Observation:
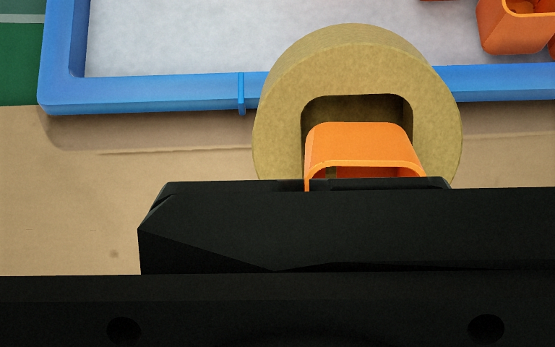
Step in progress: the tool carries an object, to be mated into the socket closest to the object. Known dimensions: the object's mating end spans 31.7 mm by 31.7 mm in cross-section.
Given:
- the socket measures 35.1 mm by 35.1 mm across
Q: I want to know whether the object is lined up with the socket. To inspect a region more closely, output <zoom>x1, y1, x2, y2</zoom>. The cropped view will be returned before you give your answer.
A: <zoom>240, 40, 450, 250</zoom>
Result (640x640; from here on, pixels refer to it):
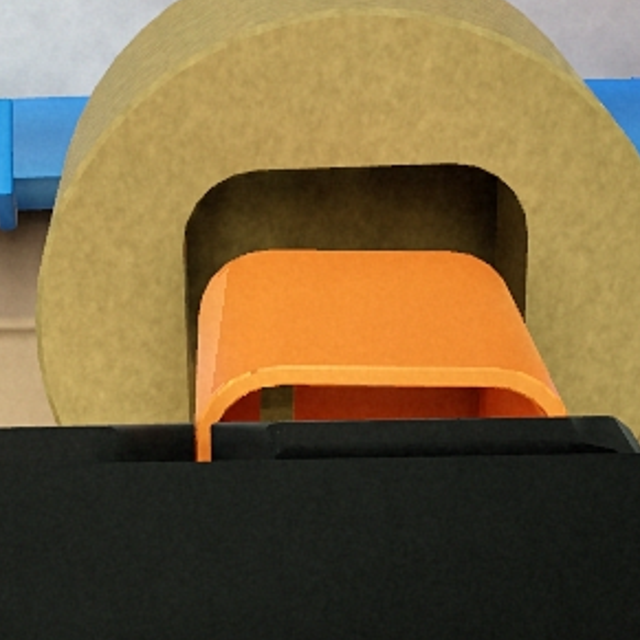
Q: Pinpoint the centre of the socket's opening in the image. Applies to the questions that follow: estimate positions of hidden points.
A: (354, 329)
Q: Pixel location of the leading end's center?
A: (350, 391)
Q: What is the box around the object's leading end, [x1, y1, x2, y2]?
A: [198, 245, 513, 529]
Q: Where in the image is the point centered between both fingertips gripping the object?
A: (204, 492)
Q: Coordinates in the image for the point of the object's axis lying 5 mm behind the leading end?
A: (354, 409)
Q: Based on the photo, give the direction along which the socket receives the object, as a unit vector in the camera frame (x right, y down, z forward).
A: [0.04, -0.39, 0.92]
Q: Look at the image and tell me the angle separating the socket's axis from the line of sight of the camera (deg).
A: 21
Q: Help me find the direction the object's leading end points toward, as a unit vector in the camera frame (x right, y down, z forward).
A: [0.05, -0.38, 0.93]
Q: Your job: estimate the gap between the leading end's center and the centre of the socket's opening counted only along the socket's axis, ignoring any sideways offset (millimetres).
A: 4
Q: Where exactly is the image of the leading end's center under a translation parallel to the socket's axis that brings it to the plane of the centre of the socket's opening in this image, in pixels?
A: (347, 375)
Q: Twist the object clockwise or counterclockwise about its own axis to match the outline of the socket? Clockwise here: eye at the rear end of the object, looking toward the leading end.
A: Counterclockwise
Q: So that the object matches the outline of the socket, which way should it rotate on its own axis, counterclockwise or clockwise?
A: Counterclockwise
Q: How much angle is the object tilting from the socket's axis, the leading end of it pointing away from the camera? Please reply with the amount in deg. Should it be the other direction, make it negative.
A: 1
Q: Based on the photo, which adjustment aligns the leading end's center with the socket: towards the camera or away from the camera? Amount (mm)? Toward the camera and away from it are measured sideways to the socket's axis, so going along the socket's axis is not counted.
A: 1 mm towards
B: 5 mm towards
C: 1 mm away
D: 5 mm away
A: B
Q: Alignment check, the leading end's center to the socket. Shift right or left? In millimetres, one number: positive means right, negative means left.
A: 2
